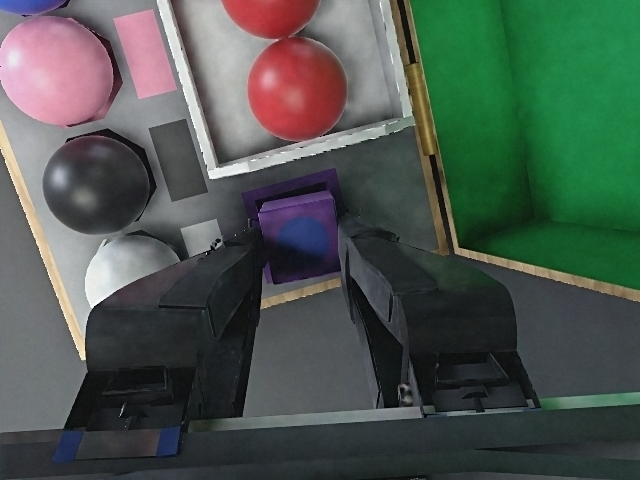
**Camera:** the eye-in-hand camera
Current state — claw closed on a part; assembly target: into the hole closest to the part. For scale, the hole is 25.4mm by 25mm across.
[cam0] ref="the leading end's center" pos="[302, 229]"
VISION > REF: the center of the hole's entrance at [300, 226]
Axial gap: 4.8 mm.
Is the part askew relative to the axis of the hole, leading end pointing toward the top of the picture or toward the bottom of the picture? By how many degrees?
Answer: 0 degrees

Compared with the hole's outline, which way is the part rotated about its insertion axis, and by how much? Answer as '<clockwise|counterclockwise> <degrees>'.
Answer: clockwise 3

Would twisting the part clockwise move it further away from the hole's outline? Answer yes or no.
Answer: Yes

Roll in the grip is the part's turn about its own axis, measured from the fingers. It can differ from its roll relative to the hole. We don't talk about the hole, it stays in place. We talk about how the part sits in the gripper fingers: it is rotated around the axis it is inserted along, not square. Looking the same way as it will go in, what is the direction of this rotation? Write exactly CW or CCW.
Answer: CCW

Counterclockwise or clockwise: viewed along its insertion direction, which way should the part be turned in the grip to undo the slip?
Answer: It should be turned clockwise in the grip.

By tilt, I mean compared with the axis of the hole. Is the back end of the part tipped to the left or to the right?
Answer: left

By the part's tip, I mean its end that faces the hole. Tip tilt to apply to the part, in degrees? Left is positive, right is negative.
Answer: +6°

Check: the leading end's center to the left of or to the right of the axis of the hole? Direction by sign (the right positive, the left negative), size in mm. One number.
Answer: 0.2

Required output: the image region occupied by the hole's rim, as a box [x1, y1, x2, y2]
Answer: [254, 181, 345, 271]

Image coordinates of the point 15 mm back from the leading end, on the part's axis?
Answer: [303, 237]

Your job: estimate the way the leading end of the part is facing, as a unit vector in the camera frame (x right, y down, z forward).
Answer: [-0.04, -0.19, 0.98]

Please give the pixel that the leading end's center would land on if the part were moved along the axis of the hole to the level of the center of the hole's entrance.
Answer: [301, 226]
